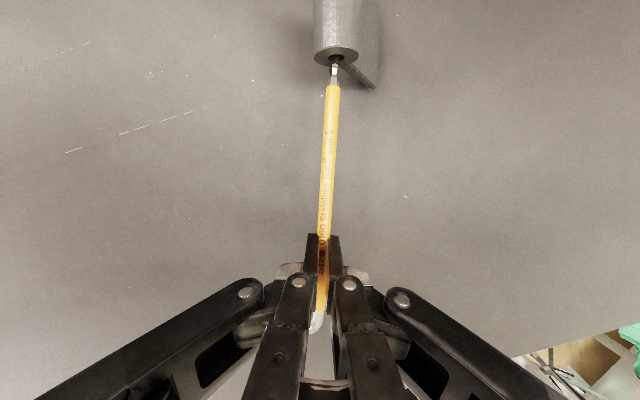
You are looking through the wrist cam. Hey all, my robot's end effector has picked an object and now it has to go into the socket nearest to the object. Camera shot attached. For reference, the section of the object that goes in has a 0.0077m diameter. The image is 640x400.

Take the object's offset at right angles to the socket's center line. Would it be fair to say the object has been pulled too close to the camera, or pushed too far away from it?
pushed

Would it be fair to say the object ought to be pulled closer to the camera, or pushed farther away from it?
pulled

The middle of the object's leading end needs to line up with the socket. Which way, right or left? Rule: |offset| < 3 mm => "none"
none

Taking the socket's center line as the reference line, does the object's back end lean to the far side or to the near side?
Near side

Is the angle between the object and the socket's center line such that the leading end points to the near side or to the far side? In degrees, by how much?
8° to the far side

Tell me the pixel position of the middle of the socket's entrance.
[336, 58]

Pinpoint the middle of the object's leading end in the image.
[334, 65]

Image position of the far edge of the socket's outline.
[336, 61]

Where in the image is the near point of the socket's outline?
[336, 54]

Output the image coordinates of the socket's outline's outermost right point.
[344, 57]

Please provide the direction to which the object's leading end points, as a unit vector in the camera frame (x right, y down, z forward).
[0.06, -0.99, -0.12]

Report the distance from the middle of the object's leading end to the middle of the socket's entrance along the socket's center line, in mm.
3

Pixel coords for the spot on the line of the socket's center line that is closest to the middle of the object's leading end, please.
[336, 63]

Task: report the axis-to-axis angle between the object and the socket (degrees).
8
